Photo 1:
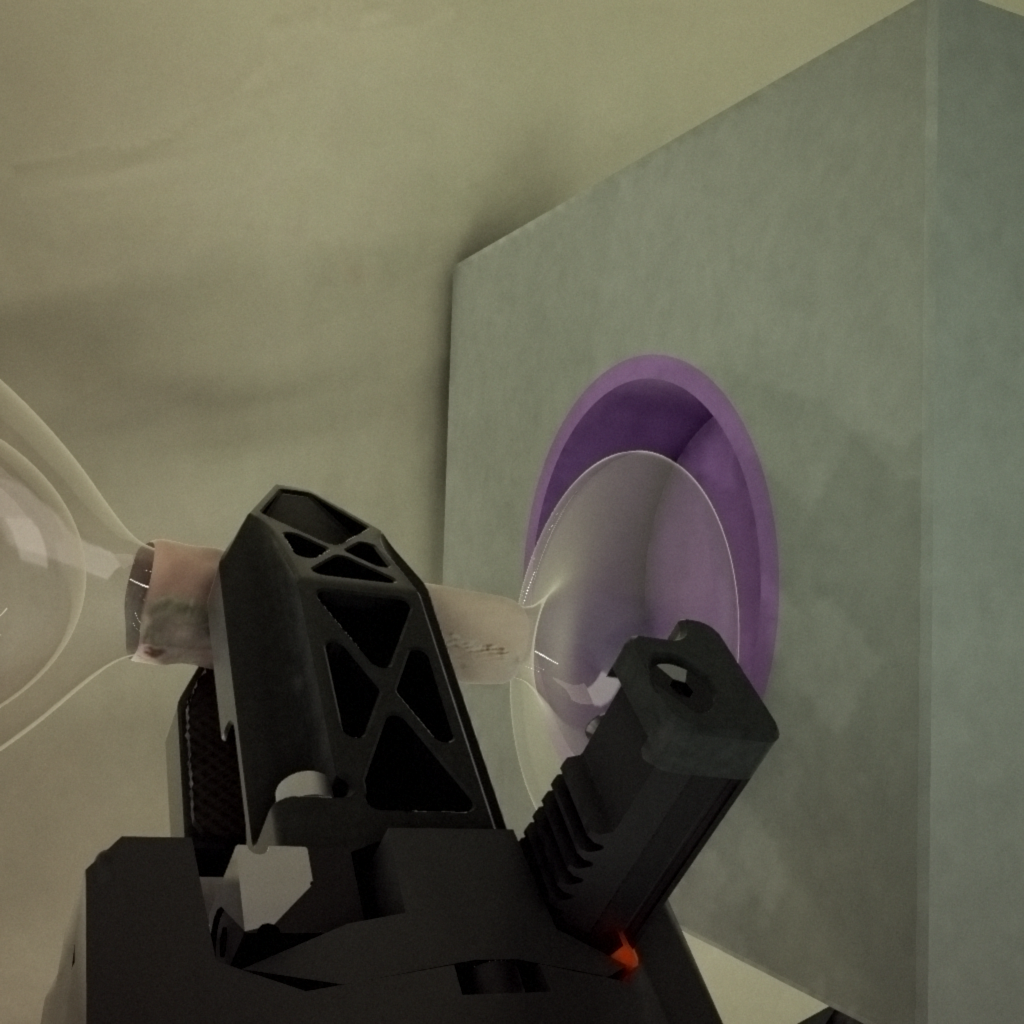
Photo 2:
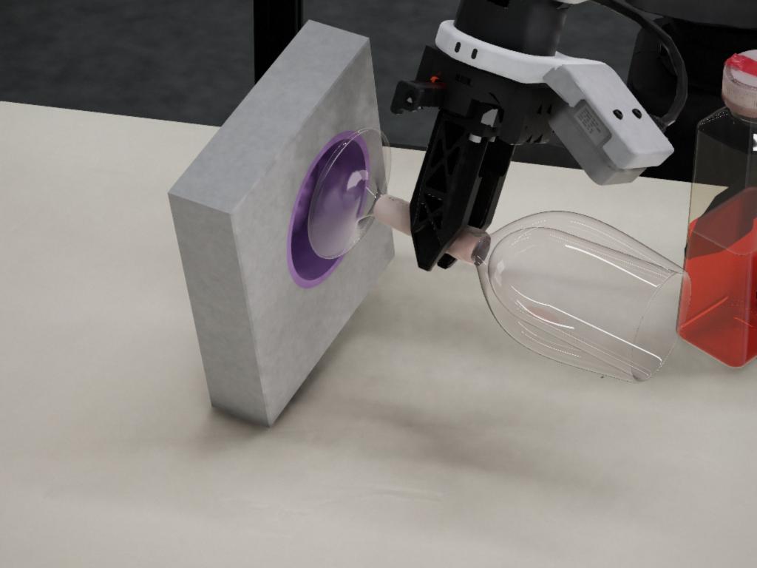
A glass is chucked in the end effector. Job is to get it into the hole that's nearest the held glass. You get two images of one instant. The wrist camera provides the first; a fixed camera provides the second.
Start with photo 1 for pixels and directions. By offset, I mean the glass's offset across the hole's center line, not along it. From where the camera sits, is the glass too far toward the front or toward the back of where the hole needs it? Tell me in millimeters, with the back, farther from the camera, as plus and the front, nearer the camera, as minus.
-3 mm

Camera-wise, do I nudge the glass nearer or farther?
farther

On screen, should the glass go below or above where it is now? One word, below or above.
above

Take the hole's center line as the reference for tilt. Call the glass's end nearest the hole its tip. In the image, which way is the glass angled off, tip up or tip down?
Tip down

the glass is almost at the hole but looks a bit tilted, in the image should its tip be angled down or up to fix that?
its tip should be angled up.

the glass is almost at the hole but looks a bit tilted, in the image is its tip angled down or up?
its tip is angled down.
